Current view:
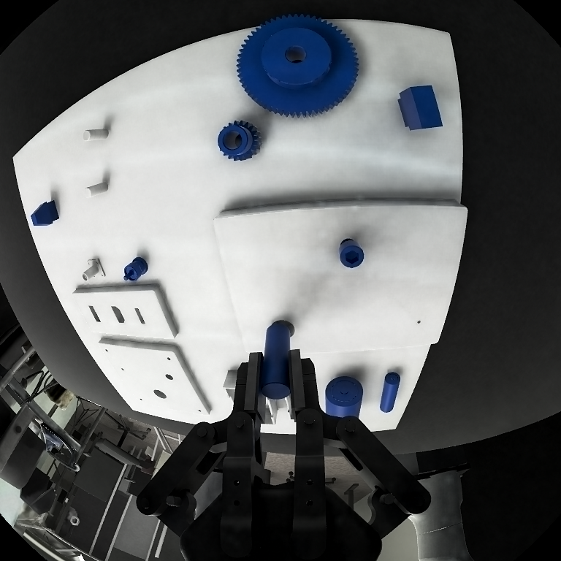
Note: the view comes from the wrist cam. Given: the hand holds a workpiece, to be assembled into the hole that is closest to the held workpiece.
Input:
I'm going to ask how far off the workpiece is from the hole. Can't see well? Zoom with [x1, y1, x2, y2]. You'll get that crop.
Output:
[220, 290, 340, 410]
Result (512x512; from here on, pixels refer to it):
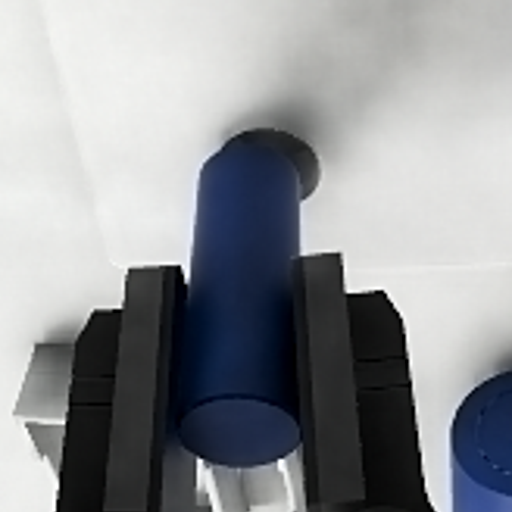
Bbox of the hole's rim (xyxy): [216, 129, 320, 208]
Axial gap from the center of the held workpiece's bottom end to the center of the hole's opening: 0.004 m
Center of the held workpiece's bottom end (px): (249, 181)
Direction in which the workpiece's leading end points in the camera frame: [0.02, -0.48, 0.87]

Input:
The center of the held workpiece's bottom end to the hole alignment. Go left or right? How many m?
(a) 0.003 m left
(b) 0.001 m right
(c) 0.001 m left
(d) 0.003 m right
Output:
d

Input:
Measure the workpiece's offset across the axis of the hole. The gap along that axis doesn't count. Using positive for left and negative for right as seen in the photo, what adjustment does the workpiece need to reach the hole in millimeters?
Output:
-3 mm
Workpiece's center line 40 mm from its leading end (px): (241, 379)
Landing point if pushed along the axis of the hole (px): (251, 165)
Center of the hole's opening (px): (268, 170)
